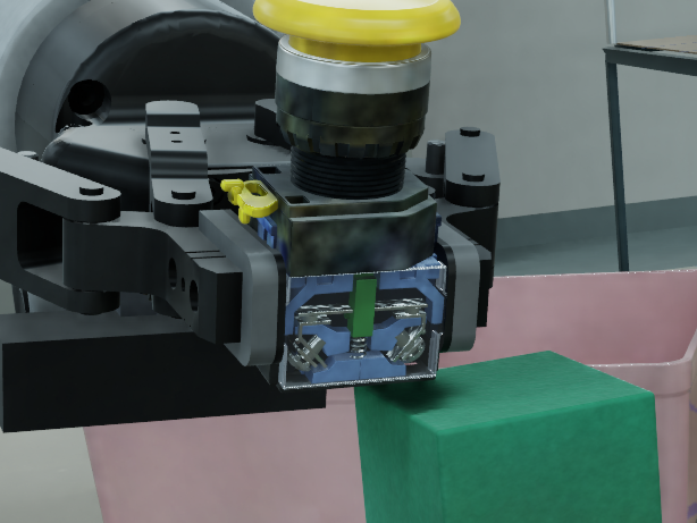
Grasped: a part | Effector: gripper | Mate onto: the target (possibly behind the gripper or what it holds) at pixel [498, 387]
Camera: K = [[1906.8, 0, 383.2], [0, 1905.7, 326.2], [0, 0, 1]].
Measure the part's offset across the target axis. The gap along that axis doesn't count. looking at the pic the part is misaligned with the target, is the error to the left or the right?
to the left
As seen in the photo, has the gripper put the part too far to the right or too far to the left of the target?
It has put it too far to the left.
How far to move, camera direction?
10.8 mm away from the camera.
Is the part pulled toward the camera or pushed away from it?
pulled
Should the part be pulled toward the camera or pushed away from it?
pushed
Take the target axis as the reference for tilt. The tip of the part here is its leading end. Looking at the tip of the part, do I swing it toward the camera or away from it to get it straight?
Toward
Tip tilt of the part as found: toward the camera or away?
As found, the tip is tilted 11° away from the camera.
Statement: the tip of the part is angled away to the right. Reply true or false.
false
